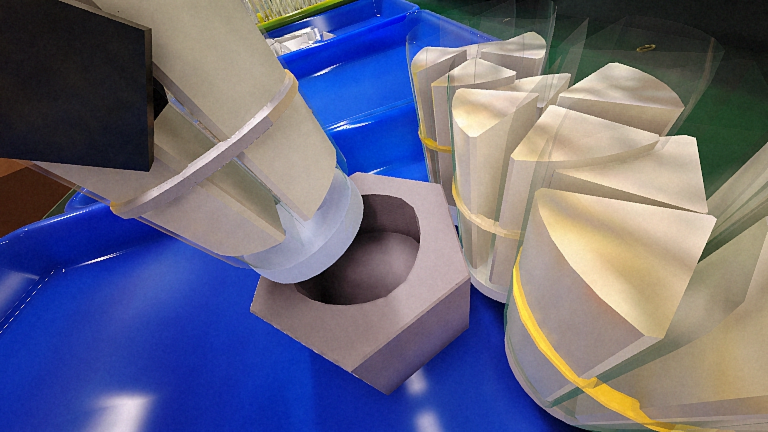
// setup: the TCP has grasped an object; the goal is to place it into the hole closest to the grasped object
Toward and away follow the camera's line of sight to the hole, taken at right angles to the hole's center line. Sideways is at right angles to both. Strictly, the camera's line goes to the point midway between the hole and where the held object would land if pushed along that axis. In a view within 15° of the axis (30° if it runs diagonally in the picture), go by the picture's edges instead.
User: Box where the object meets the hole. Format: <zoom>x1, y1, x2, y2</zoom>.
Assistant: <zoom>110, 0, 530, 420</zoom>
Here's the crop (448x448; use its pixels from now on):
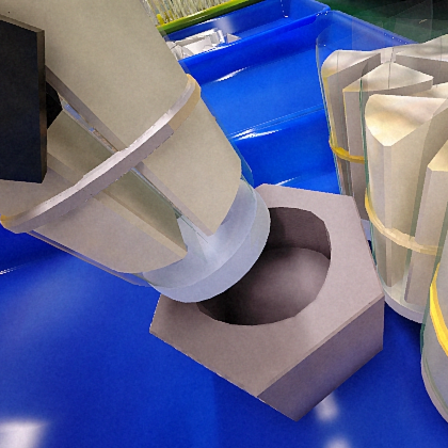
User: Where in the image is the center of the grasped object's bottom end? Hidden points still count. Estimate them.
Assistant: (215, 242)
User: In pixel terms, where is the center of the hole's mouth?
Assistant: (260, 256)
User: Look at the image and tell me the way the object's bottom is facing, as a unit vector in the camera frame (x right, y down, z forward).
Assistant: [0.38, 0.57, 0.72]
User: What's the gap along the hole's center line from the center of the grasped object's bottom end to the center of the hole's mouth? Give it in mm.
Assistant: 8.1 mm
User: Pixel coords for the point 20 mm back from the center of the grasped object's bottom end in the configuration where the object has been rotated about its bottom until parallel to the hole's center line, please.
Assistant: (177, 189)
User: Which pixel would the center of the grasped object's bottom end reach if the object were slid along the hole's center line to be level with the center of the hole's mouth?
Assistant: (226, 259)
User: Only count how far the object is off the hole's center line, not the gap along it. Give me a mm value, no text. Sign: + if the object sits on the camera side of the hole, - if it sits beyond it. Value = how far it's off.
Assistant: -6.5
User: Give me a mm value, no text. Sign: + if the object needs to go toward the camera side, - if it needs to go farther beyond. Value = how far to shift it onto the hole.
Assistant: 6.5
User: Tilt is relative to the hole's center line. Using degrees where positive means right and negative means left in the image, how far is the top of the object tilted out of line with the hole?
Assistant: -10°
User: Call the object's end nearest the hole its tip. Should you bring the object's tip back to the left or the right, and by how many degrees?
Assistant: The left, 10°
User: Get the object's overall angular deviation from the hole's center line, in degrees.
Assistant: 10°
